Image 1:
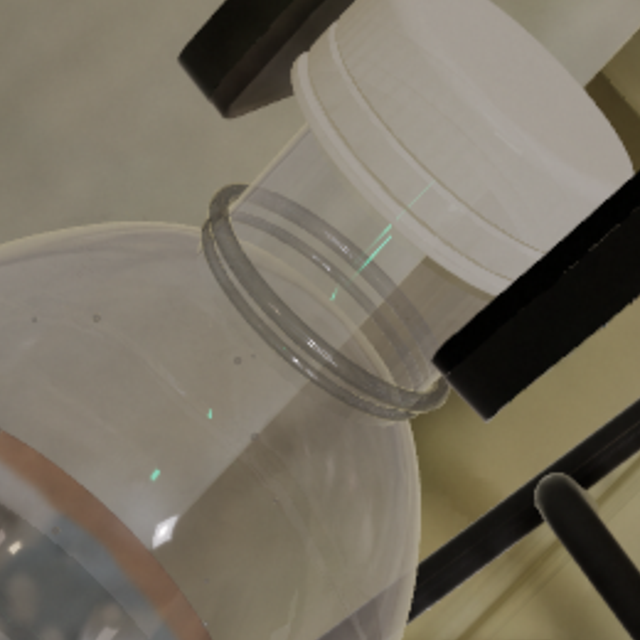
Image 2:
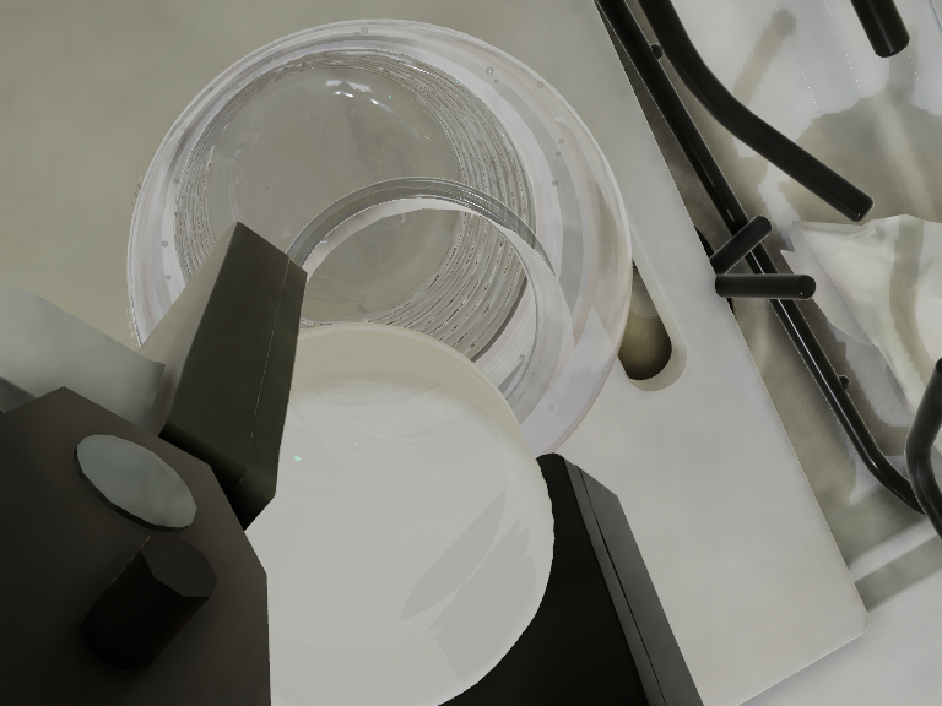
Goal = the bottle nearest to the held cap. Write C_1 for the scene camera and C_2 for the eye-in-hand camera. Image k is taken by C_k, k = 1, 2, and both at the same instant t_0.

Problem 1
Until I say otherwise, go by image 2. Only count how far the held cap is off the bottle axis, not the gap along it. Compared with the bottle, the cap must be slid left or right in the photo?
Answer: Right
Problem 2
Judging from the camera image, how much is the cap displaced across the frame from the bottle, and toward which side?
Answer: 6.9 mm toward the left
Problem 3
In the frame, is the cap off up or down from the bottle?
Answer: down
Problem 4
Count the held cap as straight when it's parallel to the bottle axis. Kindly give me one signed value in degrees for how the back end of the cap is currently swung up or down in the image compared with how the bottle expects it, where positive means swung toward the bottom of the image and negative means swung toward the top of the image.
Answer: +3°
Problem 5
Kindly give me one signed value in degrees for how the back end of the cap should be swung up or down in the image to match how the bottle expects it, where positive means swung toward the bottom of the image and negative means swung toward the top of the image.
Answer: -3°
